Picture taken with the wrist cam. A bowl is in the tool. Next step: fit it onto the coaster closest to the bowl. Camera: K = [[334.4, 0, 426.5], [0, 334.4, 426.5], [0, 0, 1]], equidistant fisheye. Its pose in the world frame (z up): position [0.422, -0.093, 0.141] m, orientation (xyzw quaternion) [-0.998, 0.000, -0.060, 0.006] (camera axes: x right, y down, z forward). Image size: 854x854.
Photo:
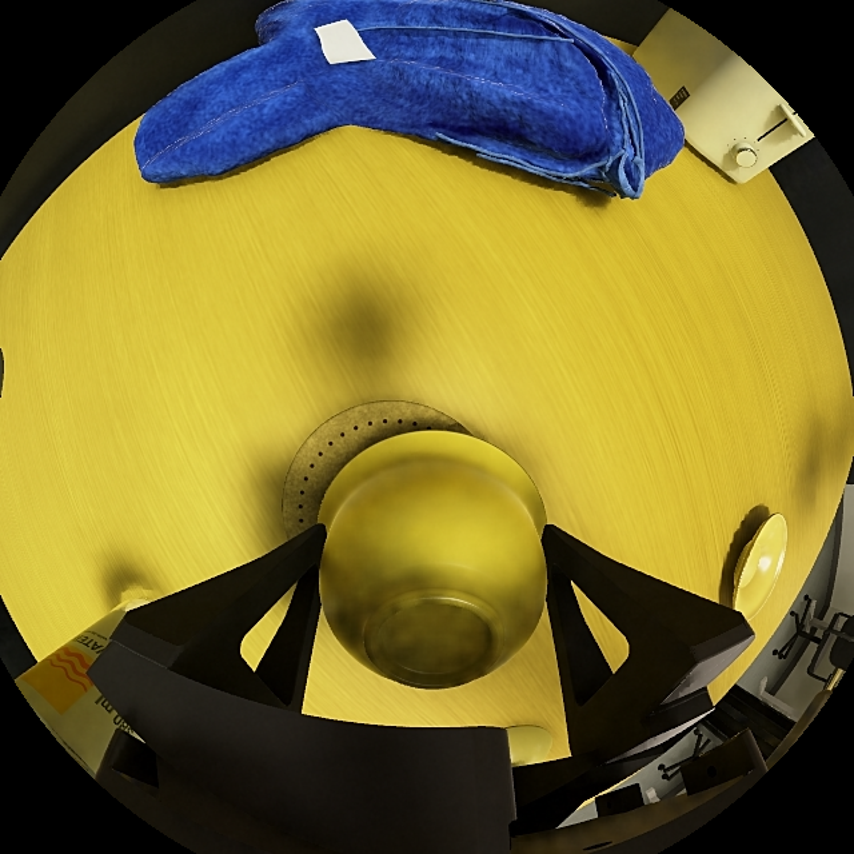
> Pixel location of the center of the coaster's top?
(392, 514)
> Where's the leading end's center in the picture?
(432, 546)
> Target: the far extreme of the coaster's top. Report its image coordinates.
(419, 610)
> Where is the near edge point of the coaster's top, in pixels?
(364, 402)
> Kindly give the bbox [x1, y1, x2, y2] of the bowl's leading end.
[318, 429, 546, 634]
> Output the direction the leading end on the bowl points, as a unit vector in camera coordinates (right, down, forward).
[0.02, -0.10, 0.99]
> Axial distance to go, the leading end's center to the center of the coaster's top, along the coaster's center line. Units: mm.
Unclear from nearly end-on: roughly 8 to 23 mm. A side view would help.
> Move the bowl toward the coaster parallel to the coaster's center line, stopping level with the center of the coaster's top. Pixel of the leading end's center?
(428, 535)
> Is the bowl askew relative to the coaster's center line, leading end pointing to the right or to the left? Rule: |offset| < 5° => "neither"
Right
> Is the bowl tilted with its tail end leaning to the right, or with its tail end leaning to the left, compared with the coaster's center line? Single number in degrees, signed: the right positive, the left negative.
-9
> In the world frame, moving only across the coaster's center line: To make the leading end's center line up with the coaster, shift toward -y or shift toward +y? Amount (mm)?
+y, 9.6 mm
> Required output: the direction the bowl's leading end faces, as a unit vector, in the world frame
[0.13, 0.11, -0.98]
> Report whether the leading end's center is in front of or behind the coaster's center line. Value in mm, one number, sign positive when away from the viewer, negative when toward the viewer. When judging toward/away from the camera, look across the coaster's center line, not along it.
12.8
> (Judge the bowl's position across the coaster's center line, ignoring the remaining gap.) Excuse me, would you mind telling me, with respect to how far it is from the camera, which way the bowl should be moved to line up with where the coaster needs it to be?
Nearer the camera
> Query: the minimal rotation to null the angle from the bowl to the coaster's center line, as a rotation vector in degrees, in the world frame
[-6, 8, 0]
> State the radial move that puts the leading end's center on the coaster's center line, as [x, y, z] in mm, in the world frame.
[-14.9, 9.6, 0.0]
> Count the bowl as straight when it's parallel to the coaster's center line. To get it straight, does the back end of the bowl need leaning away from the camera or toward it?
Toward the camera
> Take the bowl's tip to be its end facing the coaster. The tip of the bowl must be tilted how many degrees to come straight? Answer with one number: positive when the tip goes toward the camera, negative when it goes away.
-5°
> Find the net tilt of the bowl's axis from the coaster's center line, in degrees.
10°
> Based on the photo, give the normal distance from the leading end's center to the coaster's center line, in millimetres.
17.7 mm
